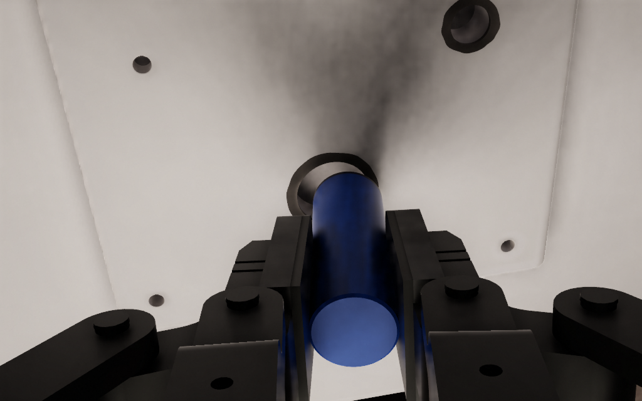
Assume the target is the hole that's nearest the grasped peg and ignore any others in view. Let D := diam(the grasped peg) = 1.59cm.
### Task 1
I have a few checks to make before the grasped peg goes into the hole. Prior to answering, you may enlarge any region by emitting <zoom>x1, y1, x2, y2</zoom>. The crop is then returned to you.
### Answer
<zoom>240, 101, 540, 401</zoom>
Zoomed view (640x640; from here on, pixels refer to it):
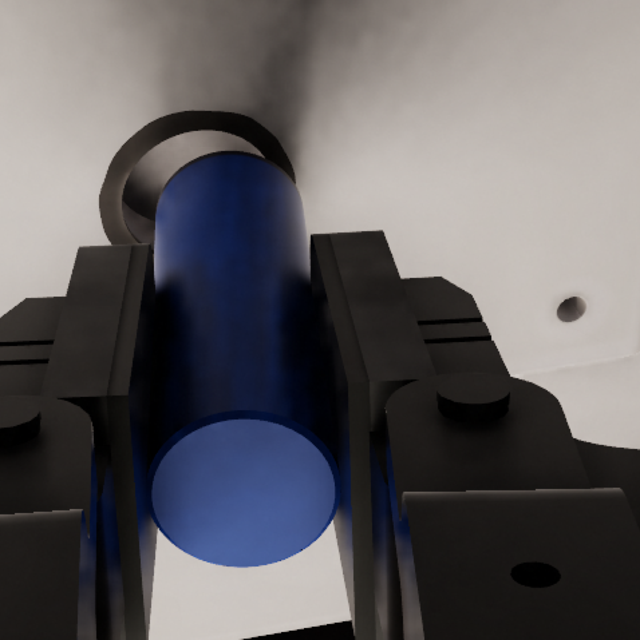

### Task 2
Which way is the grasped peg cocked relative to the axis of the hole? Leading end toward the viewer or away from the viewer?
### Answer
Away

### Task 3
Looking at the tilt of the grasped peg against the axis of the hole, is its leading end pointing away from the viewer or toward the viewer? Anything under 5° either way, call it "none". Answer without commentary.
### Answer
Away

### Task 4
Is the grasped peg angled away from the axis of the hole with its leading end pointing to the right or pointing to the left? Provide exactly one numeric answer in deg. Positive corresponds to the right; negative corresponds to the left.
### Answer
8
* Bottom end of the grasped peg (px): [229, 215]
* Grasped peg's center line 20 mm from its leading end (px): [234, 310]
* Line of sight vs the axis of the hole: 34°
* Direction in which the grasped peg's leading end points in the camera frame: [0.01, -0.46, 0.89]
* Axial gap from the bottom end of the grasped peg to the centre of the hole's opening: 4.6 mm
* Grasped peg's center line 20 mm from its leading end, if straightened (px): [271, 323]
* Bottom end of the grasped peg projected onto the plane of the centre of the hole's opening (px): [221, 193]
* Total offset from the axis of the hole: 2.6 mm
